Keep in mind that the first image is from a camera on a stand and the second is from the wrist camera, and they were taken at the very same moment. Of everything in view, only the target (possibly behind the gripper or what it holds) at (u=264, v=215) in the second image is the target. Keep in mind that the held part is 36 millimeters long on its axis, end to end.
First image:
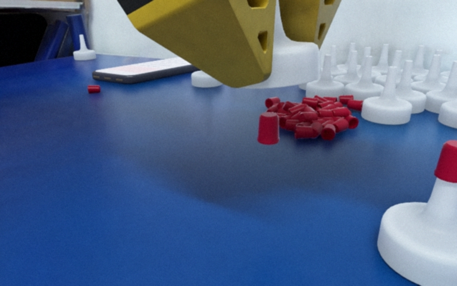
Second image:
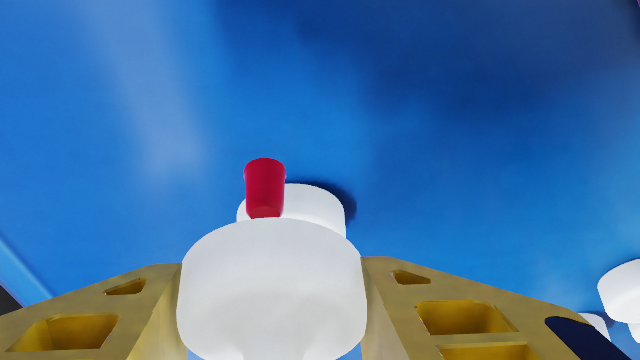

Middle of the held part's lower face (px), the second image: (273, 275)
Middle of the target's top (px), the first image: (268, 114)
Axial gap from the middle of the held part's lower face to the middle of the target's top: 1.26 cm
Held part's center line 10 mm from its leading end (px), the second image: (273, 325)
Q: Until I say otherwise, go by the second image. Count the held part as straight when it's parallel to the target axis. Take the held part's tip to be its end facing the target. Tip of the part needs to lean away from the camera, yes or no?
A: No
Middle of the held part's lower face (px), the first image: (273, 79)
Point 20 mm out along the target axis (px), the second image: (264, 313)
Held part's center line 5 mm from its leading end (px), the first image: (272, 65)
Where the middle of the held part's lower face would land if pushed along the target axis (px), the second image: (273, 216)
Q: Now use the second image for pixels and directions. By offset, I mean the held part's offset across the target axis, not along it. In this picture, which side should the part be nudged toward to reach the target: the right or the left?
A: It should be nudged toward the left.
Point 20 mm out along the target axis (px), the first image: (270, 59)
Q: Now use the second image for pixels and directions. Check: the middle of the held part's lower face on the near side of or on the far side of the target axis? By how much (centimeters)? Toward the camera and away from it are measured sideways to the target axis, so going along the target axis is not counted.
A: 0.04 cm to the far side
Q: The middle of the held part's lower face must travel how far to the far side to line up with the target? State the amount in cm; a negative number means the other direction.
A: -0.04
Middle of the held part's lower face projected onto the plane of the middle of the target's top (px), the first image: (272, 113)
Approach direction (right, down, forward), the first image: [0.02, 0.93, 0.38]
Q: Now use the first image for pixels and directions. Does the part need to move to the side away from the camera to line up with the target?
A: No
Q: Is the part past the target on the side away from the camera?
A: Yes
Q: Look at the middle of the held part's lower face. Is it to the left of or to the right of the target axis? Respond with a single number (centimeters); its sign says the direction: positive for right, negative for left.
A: 0.12
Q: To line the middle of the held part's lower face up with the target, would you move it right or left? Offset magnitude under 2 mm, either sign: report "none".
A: none
